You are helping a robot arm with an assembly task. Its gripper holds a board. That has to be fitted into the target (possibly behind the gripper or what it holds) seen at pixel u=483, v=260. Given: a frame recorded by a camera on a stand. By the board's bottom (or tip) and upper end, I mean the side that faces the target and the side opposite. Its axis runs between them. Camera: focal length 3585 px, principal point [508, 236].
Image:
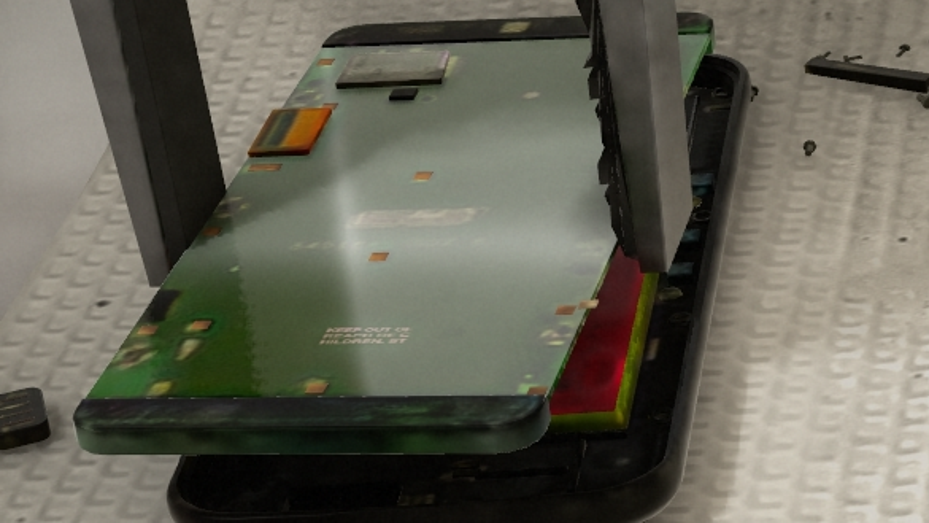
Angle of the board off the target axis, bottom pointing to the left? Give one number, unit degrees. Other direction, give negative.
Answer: 1
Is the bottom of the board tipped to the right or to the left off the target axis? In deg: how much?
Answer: Left, 1°
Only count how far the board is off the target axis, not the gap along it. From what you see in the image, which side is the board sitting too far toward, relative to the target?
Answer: The left
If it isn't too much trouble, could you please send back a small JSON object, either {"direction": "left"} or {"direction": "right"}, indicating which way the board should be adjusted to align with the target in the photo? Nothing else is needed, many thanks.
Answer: {"direction": "right"}
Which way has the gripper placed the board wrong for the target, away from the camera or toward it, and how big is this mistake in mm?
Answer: Toward the camera, 10 mm.
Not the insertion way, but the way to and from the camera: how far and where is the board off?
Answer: 10 mm too close to the camera
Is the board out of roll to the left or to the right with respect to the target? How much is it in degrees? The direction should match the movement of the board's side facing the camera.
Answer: Left, 5°
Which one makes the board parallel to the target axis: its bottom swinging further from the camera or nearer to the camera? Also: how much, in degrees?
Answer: Further, 1°
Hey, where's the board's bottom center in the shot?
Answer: [425, 224]
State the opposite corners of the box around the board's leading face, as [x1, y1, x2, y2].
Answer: [65, 32, 722, 456]
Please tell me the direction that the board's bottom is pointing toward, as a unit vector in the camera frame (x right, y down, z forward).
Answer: [0.14, 0.89, 0.43]
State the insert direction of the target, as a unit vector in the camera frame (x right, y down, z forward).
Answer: [0.15, 0.89, 0.44]
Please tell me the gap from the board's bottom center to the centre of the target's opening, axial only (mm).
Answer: 12 mm
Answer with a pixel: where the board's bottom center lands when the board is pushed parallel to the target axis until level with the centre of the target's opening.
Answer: [438, 298]
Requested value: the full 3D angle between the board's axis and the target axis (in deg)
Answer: 1°
